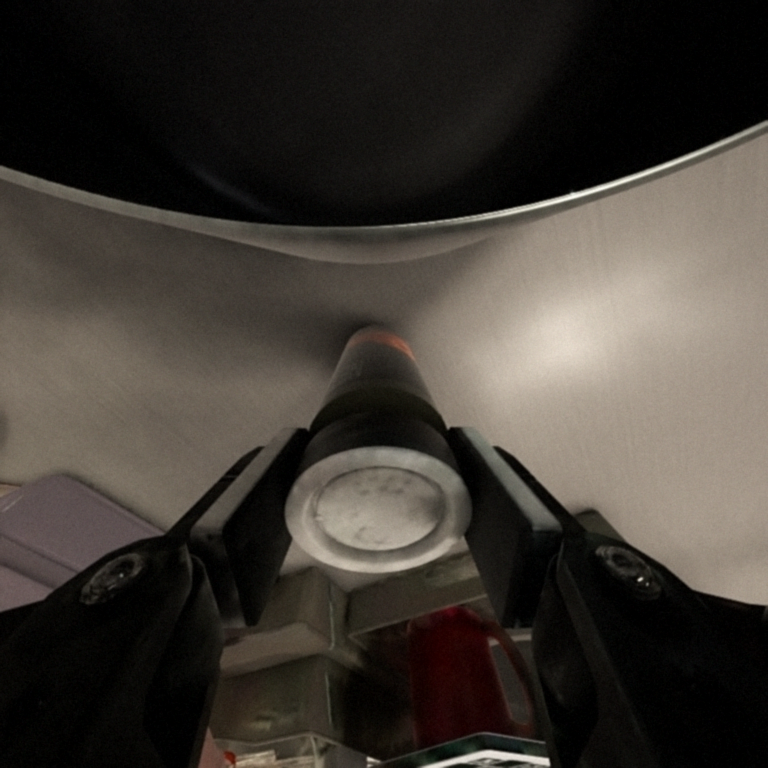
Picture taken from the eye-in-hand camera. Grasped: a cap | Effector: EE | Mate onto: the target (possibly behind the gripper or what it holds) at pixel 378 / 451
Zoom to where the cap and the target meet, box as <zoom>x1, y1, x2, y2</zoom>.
<zoom>240, 330, 490, 580</zoom>
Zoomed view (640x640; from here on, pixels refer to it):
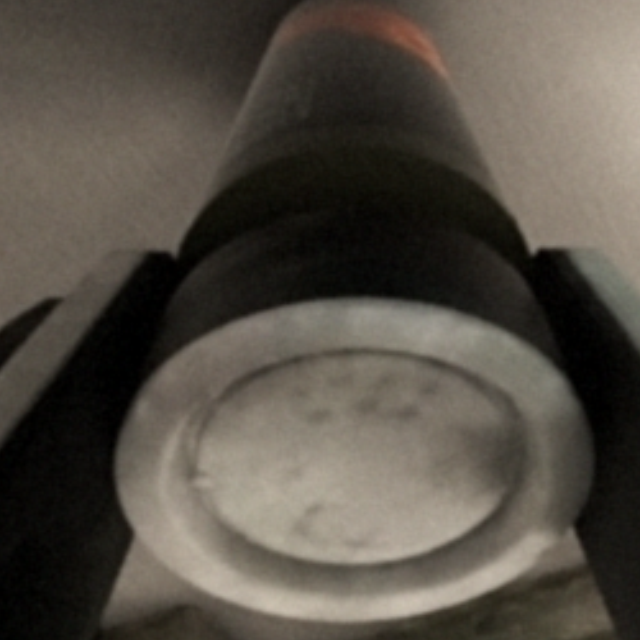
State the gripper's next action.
Shift the cap 3 mm towards the camera. Then guide it straight on.
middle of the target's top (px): [354, 310]
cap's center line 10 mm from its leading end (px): [355, 461]
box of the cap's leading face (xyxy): [156, 208, 548, 497]
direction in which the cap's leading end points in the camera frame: [-0.03, -0.44, 0.90]
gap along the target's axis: 6 mm
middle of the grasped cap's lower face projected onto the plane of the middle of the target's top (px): [354, 332]
